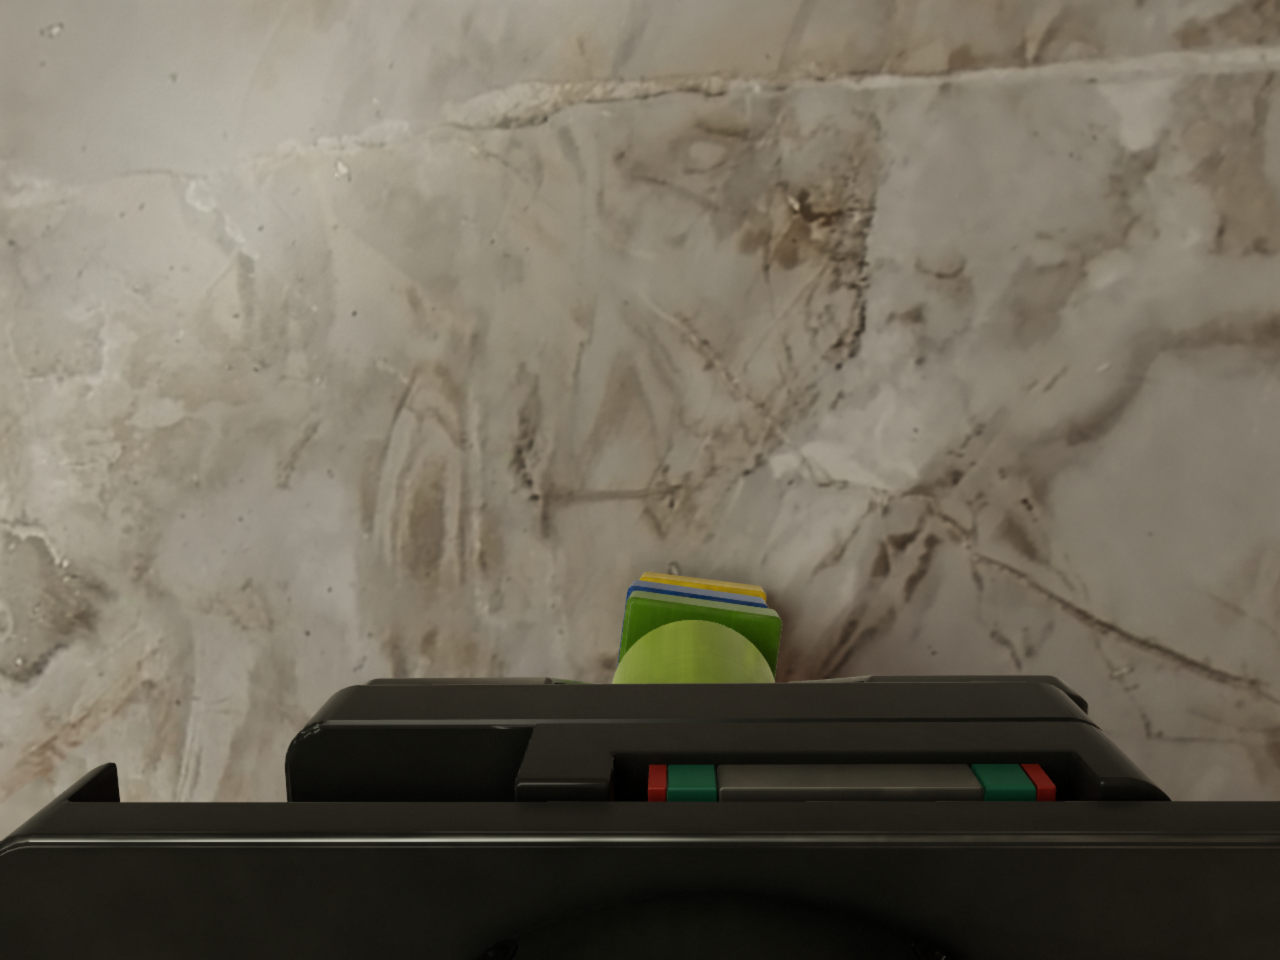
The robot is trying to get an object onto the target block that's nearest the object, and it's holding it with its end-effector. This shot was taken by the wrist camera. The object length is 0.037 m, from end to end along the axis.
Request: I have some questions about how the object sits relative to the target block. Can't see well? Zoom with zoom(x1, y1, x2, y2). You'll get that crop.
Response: zoom(520, 540, 810, 830)
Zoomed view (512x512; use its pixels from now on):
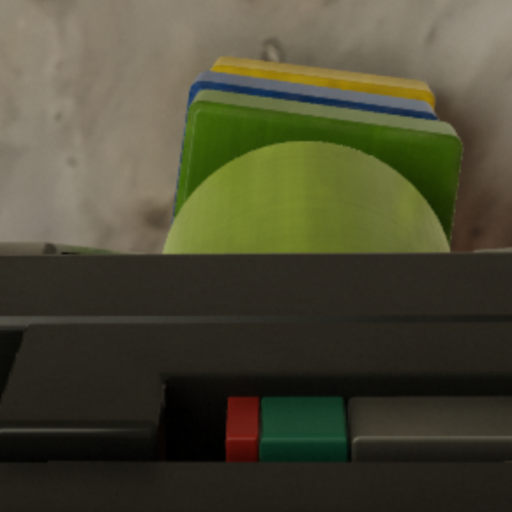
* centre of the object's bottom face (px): [306, 279]
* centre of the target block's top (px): [307, 256]
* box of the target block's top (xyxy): [154, 99, 462, 413]
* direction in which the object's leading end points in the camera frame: [0.04, -0.15, 0.99]
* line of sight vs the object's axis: 20°
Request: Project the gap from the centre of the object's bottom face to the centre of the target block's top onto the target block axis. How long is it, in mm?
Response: Can't tell exactly when looking along the axis: roughly 0 to 14 mm. A look from the side would help.
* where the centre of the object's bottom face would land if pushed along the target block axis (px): [306, 258]
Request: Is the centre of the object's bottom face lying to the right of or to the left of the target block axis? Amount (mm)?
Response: left, 0.1 mm
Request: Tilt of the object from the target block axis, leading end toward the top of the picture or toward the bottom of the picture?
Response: up
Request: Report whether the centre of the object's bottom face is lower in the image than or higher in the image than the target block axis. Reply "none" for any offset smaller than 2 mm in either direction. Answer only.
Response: none
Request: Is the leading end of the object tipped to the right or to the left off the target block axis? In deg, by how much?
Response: left, 1°
